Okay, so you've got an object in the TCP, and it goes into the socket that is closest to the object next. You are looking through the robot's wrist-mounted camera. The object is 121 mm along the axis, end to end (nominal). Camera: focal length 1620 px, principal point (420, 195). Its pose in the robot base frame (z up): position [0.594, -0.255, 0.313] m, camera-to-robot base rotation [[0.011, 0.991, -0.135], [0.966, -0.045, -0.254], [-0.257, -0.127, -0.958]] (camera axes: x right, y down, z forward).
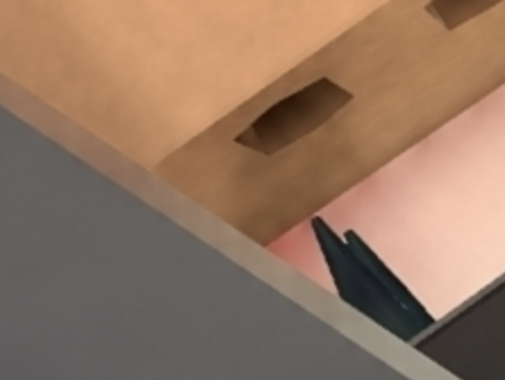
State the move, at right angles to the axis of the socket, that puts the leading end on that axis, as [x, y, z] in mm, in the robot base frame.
[-0.9, 1.5, -3.3]
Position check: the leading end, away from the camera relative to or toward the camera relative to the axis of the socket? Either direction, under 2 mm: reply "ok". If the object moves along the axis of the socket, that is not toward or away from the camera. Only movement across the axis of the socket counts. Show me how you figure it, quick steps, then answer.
Leading end at (331, 224), socket at (295, 117)
Gap along the axis ≈ 12.1 mm
Pushed straight in, it lands at (269, 121)
Its miss has a component of 9.8 px toward the camera
Scale that way ≈ 3.35 px/mm
Offset = 9.8 / 3.35 = 2.9 mm
Final answer: toward
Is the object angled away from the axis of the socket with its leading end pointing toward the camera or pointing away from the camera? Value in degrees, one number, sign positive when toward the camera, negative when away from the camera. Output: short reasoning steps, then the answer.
If it were straight, the object would be seen about 75° from end-on
It's seen about 75° from end-on
Its back end leans 75 - 75 = 0°
Final answer: 0
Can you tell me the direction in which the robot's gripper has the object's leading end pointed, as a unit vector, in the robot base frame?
[-0.85, -0.53, 0.01]
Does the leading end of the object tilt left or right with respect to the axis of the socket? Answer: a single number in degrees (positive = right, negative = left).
-1
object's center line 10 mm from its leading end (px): (385, 312)
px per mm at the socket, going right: 10.1
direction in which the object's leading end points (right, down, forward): [-0.53, -0.82, 0.24]
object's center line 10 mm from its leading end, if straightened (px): (384, 313)
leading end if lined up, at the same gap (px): (356, 218)
